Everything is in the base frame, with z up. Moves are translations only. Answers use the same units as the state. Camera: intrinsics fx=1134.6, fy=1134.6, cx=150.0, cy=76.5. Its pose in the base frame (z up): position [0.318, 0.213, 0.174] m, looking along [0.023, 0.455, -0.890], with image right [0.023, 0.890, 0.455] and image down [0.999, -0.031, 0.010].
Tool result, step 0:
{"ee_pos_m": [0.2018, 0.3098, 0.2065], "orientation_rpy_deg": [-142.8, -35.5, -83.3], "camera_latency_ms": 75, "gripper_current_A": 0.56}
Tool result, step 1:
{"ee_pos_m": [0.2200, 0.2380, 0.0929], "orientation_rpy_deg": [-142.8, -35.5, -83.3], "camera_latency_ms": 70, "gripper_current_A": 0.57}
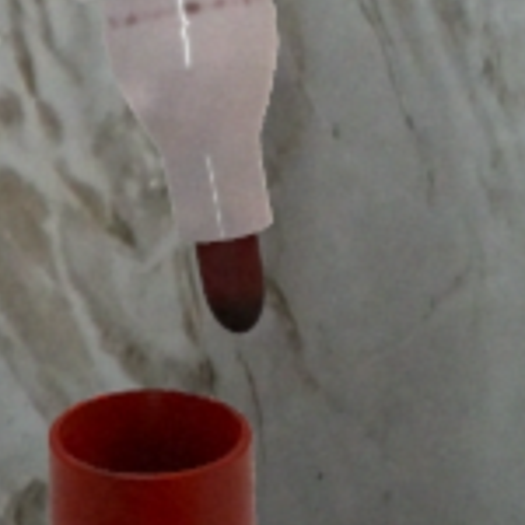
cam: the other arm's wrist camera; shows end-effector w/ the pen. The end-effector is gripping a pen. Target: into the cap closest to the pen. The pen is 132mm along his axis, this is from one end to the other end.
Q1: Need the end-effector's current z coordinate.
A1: 0.0929
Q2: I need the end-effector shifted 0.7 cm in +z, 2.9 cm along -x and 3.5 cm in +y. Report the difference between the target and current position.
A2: [-0.0290, 0.0350, 0.0070]
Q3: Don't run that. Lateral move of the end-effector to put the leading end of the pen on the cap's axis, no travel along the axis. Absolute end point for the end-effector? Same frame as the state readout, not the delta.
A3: [0.2200, 0.2315, 0.0901]
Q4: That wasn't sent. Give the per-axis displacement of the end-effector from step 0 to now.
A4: [0.0182, -0.0718, -0.1136]
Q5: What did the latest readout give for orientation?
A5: [-142.8, -35.5, -83.3]
